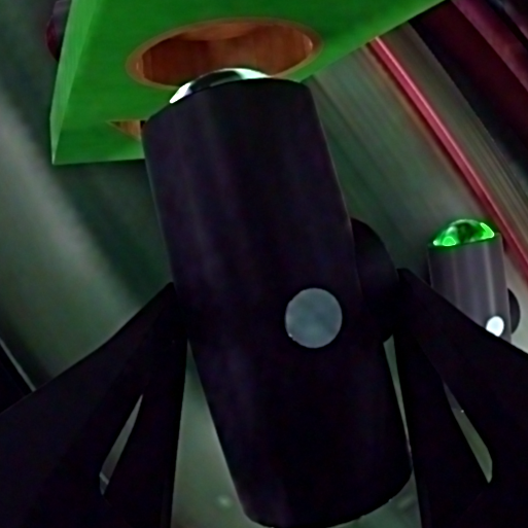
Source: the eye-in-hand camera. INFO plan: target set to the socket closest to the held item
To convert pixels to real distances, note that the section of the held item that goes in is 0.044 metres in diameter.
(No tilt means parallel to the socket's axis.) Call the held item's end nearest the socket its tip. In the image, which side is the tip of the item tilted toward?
Left
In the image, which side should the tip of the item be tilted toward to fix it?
Right
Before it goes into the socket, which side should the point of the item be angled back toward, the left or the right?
It should be angled back toward the right.
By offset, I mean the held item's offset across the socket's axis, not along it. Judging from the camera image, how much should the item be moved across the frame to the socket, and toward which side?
3 mm toward the right
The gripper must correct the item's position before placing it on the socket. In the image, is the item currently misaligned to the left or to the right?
To the left
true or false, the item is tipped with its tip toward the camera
false
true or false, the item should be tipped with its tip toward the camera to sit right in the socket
true
